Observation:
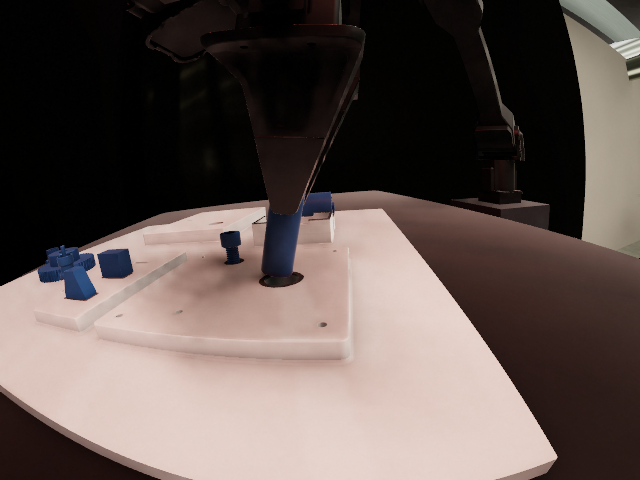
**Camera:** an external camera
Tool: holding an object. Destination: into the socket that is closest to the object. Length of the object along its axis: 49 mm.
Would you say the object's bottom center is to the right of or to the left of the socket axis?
left
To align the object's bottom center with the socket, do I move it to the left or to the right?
right
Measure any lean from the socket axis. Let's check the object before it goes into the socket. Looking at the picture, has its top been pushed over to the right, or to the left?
Right
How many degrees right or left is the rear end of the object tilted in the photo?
14° right.
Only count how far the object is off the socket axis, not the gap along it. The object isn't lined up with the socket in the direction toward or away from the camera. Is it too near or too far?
Too far
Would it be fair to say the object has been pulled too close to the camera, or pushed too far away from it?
pushed
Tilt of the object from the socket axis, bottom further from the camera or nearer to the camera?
further
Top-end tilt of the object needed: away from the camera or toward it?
The top end needs tilting 4° away from the camera.
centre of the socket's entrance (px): [281, 278]
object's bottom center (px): [276, 271]
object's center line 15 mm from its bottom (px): [280, 243]
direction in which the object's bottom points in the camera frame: [-0.17, 0.95, 0.26]
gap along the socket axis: 2.5 mm
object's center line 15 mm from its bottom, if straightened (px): [273, 242]
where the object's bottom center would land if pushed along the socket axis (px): [277, 276]
